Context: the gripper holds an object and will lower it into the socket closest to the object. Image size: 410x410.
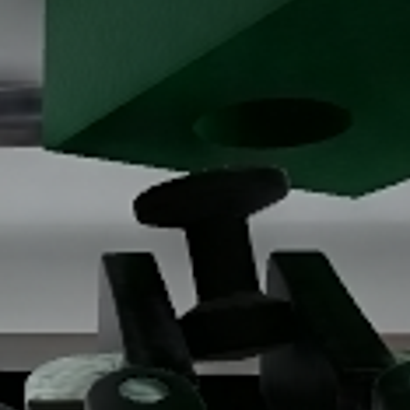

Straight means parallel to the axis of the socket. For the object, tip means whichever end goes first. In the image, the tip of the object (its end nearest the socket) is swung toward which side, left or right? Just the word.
left
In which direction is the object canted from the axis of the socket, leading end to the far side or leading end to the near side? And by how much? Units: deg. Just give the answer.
Near side, 4.8 deg
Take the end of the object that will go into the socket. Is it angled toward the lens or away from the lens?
Toward the lens
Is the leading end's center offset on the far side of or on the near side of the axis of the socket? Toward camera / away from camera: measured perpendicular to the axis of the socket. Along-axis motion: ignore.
Near side
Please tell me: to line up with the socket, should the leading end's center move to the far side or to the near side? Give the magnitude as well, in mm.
Far side, 4.8 mm
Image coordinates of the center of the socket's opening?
(272, 125)
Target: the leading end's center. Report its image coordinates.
(208, 185)
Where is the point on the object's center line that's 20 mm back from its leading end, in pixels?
(236, 337)
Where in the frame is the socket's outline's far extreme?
(271, 148)
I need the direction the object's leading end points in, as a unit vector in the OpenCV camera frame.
[-0.14, -0.97, 0.17]
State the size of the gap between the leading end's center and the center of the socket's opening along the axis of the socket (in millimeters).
9.3 mm
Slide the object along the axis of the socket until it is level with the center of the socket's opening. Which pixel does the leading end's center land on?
(207, 116)
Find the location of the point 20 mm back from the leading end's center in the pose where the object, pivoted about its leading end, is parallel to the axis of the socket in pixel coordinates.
(211, 337)
